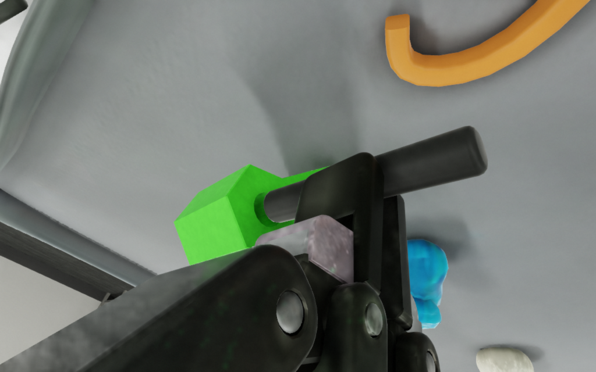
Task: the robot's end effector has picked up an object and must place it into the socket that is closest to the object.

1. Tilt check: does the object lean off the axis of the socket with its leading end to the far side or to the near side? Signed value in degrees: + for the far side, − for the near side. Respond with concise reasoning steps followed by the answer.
Leading end at (273, 207)
50 mm back along its center line: (406, 169)
If it were straight, that would be at (402, 155)
The difference has a component of 1.4 px to the near side
At about 1.29 px/mm, that's 1.4 / 1.29 = 1.1 mm
Its back end leans asin(1.1 / 50) = 1° that way, so its leading end points to the far side
Answer: 1

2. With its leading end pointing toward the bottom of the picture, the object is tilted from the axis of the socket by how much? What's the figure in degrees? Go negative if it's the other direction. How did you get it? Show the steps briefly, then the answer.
Leading end at (273, 207)
50 mm back along its center line: (406, 169)
If it were straight, that would be at (402, 155)
The difference has a component of 14.2 px toward the bottom of the picture
At about 3.81 px/mm, that's 14.2 / 3.81 = 3.7 mm
Its back end leans asin(3.7 / 50) = 4° that way, so its leading end points toward the top of the picture
Answer: -4

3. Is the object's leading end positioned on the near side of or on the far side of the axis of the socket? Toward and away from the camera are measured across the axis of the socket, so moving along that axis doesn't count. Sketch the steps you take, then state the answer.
Leading end at (273, 207), socket at (267, 209)
Gap along the axis ≈ 6.9 mm
Pushed straight in, it lands at (260, 212)
Its miss has a component of 7.8 px to the near side
Scale that way ≈ 1.88 px/mm
Offset = 7.8 / 1.88 = 4.1 mm
Answer: near side

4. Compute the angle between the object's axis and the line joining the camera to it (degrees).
46°

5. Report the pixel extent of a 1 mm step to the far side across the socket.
1.8
